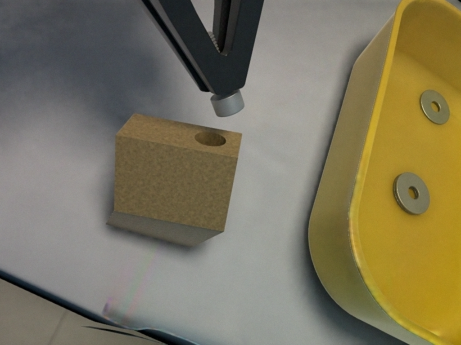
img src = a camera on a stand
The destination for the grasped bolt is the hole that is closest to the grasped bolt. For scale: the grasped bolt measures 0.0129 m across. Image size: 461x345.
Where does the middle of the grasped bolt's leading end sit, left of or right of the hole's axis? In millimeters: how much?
right, 7 mm
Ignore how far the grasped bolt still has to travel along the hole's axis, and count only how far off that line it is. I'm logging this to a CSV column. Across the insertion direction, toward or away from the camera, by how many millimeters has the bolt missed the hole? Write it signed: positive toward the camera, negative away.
-3
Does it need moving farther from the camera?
No.
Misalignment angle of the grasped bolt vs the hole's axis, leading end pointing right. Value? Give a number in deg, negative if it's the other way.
28
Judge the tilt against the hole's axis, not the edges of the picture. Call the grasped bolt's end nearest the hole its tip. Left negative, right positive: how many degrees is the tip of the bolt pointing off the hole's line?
28°
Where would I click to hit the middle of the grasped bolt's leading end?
(230, 110)
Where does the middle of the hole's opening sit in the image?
(210, 138)
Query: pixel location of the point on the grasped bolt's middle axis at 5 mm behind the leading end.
(226, 100)
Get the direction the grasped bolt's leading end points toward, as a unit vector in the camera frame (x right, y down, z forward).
[0.33, 0.82, 0.46]
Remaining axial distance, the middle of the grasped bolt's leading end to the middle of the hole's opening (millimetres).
13 mm
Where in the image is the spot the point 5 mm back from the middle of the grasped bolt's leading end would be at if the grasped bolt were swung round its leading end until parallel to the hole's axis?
(232, 99)
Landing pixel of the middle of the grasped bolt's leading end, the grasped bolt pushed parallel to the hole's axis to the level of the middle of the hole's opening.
(226, 138)
